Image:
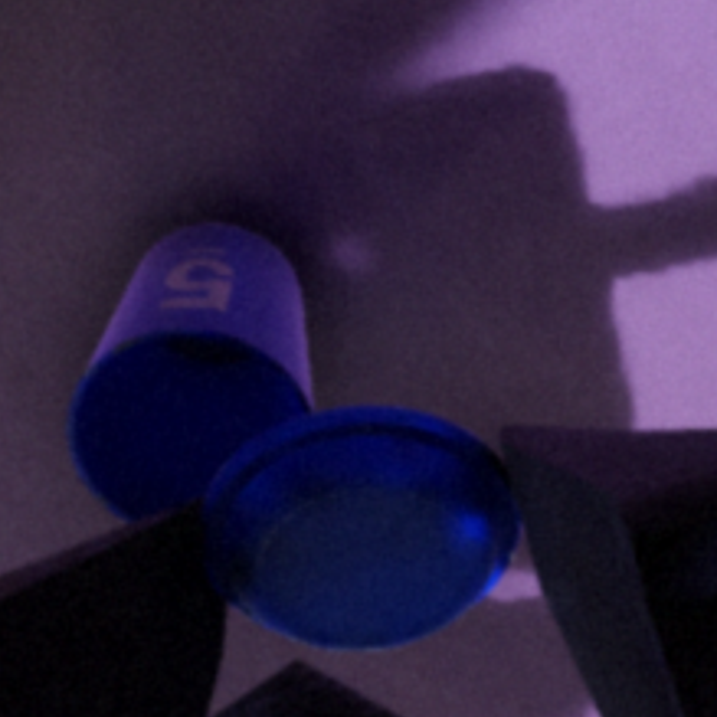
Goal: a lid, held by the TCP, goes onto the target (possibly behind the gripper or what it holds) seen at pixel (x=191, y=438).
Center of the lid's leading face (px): (358, 521)
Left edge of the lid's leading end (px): (197, 519)
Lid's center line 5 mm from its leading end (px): (362, 554)
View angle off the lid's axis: 47°
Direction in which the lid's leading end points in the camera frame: [-0.03, -0.49, 0.87]
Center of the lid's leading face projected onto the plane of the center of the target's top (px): (358, 489)

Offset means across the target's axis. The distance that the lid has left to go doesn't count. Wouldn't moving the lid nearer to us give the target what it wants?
Yes

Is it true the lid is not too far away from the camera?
No

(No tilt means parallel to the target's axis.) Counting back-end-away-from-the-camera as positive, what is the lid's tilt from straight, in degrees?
8 degrees

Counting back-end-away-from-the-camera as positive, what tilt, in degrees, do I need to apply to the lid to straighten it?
-8 degrees
